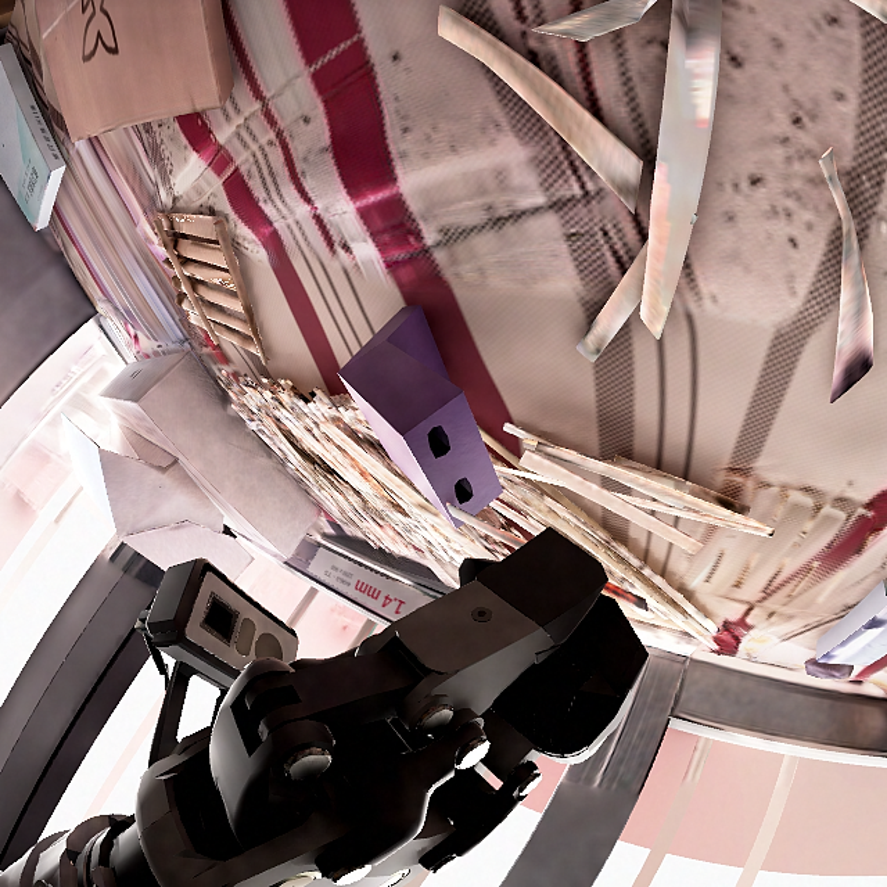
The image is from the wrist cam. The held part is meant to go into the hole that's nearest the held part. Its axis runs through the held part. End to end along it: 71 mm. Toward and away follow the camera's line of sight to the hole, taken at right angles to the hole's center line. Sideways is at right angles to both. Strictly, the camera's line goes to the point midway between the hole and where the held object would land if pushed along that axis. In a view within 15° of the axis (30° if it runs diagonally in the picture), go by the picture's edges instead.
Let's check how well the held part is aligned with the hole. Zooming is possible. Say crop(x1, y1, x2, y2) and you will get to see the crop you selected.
crop(410, 460, 550, 600)
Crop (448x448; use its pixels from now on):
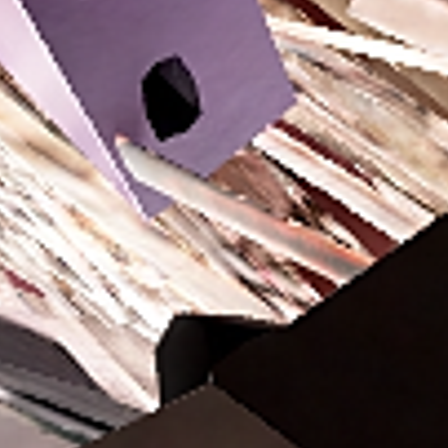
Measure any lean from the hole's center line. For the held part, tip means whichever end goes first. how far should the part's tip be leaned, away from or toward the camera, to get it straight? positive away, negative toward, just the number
-5°
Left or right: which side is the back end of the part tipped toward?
Right
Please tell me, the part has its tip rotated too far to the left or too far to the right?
Too far to the left.
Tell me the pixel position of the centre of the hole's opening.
[170, 98]
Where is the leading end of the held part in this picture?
[128, 157]
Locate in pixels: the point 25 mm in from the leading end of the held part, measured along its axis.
[306, 247]
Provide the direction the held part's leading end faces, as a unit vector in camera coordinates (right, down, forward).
[-0.64, -0.23, 0.74]
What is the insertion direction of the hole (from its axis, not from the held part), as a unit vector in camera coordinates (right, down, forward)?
[-0.52, -0.46, 0.72]
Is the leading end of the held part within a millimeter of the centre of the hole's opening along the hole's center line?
Yes
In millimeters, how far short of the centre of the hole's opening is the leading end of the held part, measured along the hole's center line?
0.8 mm
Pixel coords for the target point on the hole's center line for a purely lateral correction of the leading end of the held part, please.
[175, 102]
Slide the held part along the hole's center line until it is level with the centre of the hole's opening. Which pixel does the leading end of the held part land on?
[124, 153]
